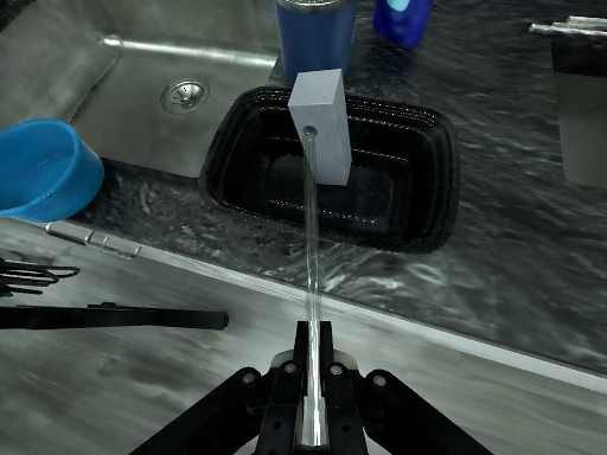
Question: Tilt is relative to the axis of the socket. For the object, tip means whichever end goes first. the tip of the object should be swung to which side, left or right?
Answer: right
